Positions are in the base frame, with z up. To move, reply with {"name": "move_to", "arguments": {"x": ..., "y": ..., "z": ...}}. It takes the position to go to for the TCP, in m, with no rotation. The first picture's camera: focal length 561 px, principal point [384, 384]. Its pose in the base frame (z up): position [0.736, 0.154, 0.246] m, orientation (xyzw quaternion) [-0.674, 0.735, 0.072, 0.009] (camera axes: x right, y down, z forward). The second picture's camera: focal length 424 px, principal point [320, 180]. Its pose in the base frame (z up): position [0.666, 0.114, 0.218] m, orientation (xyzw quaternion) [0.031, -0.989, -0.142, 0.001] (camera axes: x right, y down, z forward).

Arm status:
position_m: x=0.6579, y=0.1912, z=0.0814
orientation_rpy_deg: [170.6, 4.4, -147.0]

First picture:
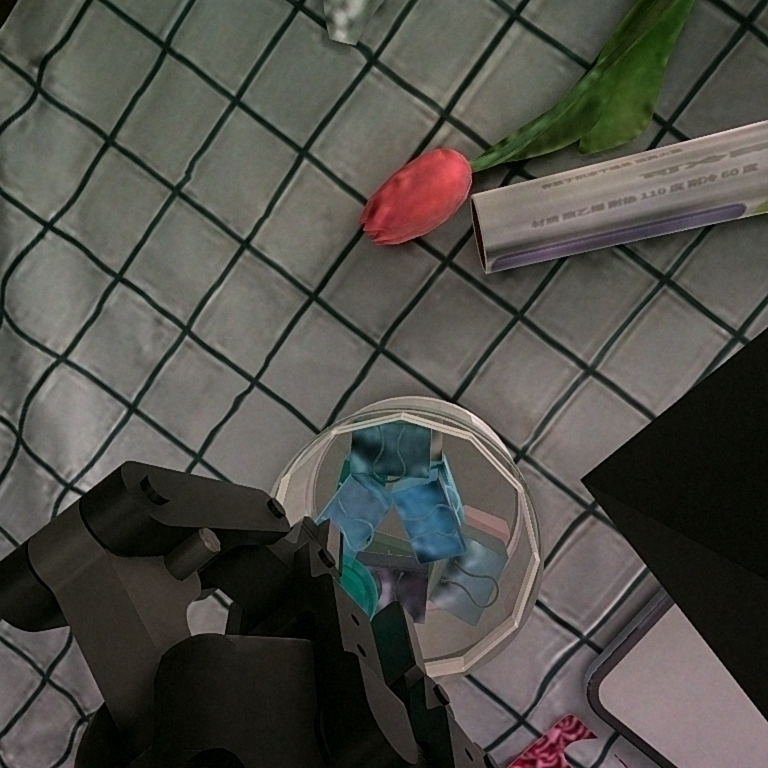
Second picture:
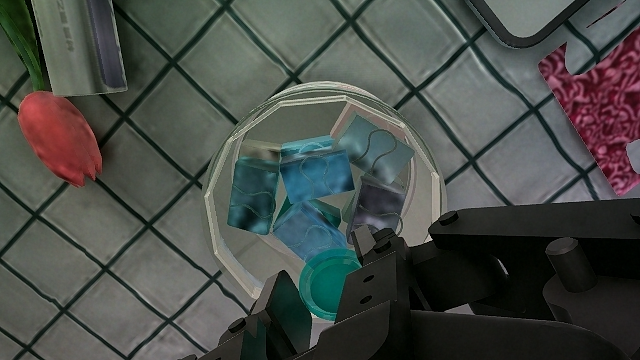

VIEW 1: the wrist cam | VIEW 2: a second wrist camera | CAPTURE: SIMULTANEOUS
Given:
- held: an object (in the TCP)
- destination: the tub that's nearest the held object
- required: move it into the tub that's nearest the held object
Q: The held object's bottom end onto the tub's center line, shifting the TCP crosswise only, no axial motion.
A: {"name": "move_to", "arguments": {"x": 0.6643, "y": 0.1705, "z": 0.0814}}
